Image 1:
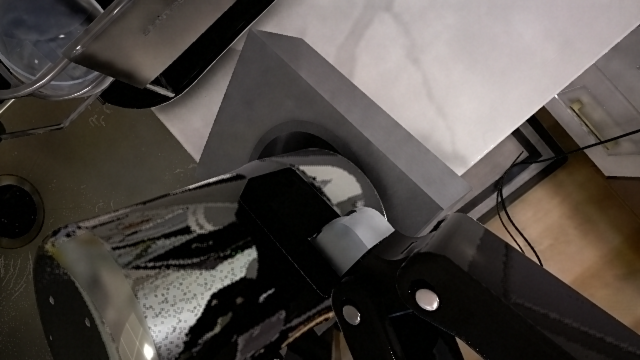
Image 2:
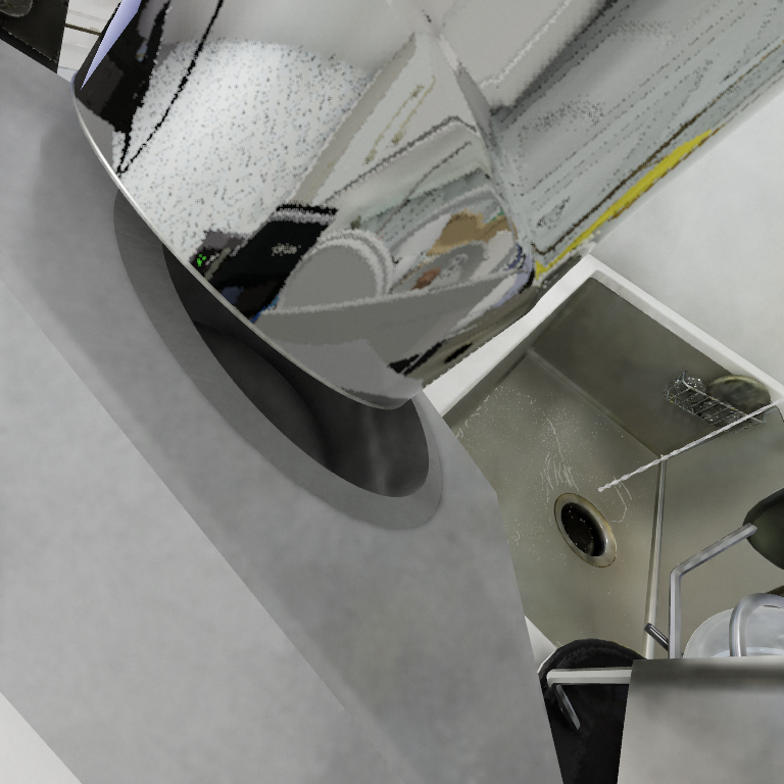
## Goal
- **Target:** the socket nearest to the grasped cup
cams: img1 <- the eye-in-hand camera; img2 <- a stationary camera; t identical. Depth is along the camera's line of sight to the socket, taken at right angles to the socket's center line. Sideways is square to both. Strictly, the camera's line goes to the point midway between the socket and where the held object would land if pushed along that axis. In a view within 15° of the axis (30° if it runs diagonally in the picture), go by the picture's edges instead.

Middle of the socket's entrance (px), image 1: [301, 204]
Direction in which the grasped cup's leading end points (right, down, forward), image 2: [-0.77, 0.57, 0.28]
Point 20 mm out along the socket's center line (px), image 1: [272, 215]
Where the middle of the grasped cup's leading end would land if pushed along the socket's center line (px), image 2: [278, 285]
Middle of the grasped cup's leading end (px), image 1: [320, 223]
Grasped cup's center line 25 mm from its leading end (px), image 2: [397, 169]
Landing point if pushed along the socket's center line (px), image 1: [327, 219]

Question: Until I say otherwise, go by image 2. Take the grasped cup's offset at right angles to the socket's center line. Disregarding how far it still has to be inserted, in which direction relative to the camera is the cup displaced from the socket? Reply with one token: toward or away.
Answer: toward

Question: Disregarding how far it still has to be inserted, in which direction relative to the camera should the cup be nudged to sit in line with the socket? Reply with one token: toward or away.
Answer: away
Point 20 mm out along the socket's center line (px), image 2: [406, 288]
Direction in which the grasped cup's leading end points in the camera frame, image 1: [0.59, -0.20, 0.78]

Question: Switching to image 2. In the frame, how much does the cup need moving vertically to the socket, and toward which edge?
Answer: 16 mm, toward the bottom edge

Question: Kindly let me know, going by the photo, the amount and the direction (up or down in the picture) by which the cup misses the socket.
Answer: Up, 16 mm
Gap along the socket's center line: 6 mm
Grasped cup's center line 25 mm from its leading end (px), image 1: [282, 241]
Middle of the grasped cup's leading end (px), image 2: [298, 266]
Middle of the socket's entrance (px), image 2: [334, 345]

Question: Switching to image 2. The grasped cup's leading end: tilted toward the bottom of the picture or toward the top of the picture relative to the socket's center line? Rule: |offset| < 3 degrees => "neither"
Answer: neither
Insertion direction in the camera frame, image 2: [-0.79, 0.55, 0.28]
